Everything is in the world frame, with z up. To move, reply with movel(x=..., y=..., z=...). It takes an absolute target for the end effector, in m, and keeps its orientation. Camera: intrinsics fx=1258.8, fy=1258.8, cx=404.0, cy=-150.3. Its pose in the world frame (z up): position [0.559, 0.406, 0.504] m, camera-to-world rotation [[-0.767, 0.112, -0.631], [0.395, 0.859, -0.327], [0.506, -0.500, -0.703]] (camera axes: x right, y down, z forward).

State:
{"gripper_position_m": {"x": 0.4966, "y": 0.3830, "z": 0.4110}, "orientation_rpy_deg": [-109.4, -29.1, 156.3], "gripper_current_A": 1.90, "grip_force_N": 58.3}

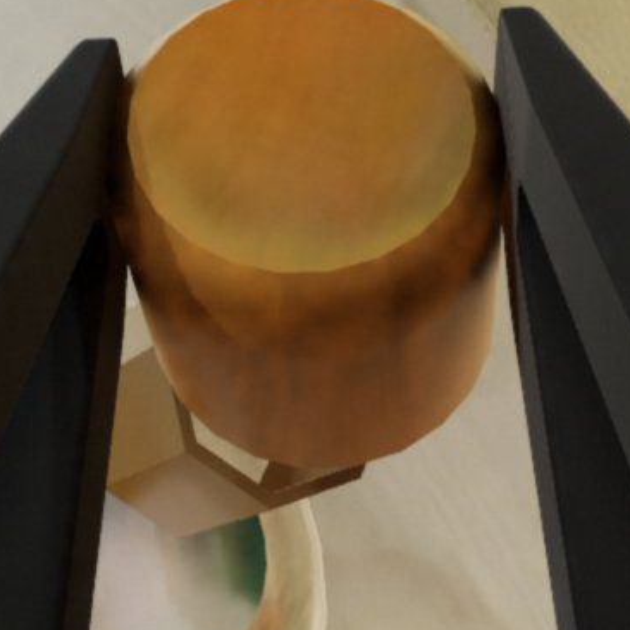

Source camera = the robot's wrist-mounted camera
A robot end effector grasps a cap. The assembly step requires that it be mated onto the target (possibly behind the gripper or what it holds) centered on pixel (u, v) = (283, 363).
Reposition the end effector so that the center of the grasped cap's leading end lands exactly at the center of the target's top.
movel(x=0.4928, y=0.3872, z=0.3914)
